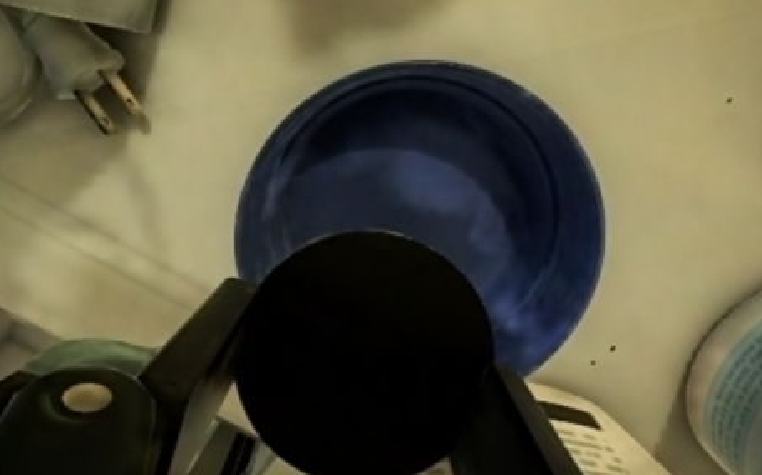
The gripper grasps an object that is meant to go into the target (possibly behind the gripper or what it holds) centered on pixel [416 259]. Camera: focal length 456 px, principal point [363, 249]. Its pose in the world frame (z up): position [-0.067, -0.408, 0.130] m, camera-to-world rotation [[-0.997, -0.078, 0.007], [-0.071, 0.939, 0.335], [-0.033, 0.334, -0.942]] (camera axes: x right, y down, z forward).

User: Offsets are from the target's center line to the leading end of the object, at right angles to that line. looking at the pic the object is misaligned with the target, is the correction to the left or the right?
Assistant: to the right
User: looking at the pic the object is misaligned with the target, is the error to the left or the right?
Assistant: to the left
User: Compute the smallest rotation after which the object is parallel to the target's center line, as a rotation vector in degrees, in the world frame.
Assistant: [-15, 4, 0]
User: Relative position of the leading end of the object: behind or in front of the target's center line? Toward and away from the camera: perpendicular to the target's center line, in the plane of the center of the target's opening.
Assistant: behind
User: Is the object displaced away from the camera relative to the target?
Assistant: Yes
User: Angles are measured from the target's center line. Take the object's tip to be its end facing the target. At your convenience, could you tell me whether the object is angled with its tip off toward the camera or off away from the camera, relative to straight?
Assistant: Away
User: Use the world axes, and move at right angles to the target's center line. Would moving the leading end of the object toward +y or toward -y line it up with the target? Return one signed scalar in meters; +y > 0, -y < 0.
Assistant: -0.0063
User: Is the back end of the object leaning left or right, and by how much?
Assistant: Right, 5.9°
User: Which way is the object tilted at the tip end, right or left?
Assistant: Left
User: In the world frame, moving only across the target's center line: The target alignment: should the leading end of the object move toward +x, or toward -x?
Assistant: -x
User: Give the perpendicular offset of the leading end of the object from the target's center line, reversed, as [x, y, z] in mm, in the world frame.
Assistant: [-13.8, -6.3, 0.0]
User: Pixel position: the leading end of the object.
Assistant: [362, 340]
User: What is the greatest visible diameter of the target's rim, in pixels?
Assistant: 362
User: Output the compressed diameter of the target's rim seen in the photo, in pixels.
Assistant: 337
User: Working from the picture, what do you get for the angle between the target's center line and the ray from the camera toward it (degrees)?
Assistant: 21.2
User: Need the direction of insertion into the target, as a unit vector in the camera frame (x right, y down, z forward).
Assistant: [0.03, -0.33, 0.94]
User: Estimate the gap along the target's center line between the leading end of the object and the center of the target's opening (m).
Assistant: 0.0363
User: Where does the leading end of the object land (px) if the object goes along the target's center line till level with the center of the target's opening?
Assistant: [366, 275]
